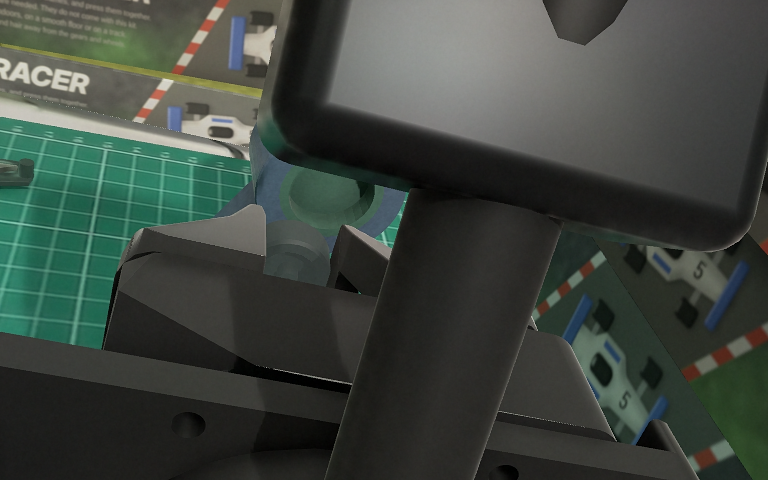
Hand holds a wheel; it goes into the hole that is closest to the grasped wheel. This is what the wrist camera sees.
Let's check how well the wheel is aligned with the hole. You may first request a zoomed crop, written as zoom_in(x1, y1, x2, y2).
zoom_in(160, 0, 500, 340)
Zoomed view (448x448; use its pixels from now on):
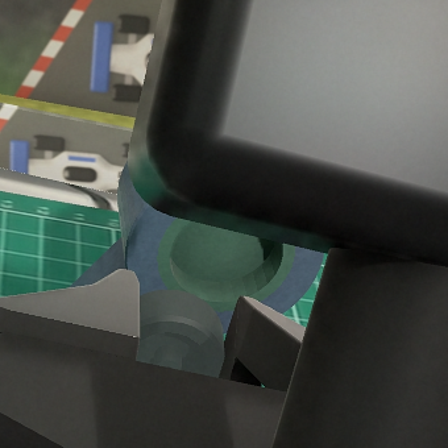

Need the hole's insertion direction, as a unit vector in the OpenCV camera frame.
[-0.19, -0.61, 0.77]

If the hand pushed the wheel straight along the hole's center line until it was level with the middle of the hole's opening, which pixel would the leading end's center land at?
(158, 272)

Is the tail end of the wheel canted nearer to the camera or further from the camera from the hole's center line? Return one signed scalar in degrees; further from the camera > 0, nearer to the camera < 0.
-7.8

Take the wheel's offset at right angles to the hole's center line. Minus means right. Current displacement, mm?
14.7 mm

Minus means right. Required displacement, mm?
-14.7 mm

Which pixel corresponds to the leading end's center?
(168, 335)

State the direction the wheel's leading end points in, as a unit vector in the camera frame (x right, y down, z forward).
[-0.09, -0.51, 0.85]

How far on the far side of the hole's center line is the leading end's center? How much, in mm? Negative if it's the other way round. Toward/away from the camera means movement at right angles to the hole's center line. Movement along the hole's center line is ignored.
0.4

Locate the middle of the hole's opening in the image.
(227, 256)

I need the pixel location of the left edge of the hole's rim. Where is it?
(170, 267)

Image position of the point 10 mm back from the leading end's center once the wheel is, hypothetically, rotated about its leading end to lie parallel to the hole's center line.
(174, 368)

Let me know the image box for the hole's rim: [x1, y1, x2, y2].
[170, 207, 283, 301]

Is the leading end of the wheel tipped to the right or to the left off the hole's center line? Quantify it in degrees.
Right, 5.2°

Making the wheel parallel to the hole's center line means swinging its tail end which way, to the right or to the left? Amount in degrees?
Right, 5.2°
